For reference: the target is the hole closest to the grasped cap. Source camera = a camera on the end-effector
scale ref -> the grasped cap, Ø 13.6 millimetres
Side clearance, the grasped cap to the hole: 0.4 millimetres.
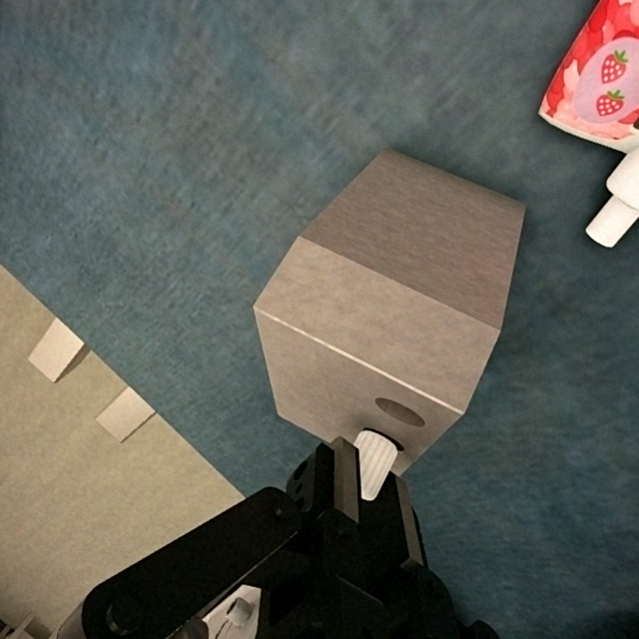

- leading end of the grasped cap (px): [380, 440]
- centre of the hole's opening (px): [383, 439]
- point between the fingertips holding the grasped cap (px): [352, 490]
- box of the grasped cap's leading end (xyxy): [361, 428, 398, 451]
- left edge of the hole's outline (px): [363, 428]
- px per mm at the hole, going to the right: 3.2
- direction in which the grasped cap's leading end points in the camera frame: [0.49, -0.78, 0.39]
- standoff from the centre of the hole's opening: 0.4 mm
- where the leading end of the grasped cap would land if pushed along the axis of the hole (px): [380, 439]
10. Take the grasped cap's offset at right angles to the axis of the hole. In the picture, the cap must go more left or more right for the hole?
More right
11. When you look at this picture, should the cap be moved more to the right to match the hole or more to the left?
right
